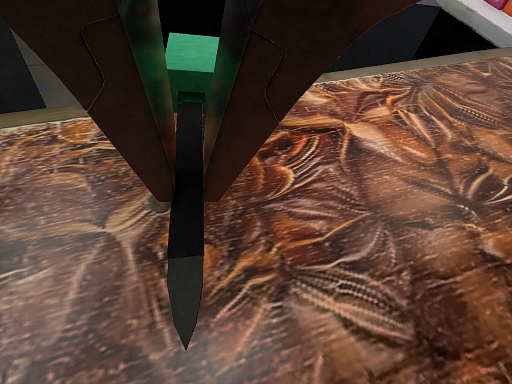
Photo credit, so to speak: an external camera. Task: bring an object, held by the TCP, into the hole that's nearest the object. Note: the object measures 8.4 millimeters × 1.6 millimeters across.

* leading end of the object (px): [190, 104]
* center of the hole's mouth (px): [191, 97]
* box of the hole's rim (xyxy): [175, 91, 207, 102]
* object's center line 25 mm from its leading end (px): [188, 153]
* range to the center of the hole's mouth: 11.9 cm
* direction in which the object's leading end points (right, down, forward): [-0.11, -0.76, 0.64]
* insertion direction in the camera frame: [-0.14, -0.66, 0.74]
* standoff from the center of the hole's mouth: 0.5 mm
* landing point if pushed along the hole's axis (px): [190, 103]
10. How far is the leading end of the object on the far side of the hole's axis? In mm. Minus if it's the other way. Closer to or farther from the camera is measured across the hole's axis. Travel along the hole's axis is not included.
2.6
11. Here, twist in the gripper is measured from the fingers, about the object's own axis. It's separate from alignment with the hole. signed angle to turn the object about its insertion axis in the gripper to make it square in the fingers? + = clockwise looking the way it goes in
+9°
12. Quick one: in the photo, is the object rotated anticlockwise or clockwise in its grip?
It's rotated anticlockwise in its grip.
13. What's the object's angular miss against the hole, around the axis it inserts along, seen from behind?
9 degrees counterclockwise
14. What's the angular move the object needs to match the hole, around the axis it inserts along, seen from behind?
9 degrees clockwise
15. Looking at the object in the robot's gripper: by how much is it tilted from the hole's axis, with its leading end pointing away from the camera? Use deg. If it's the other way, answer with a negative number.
-8
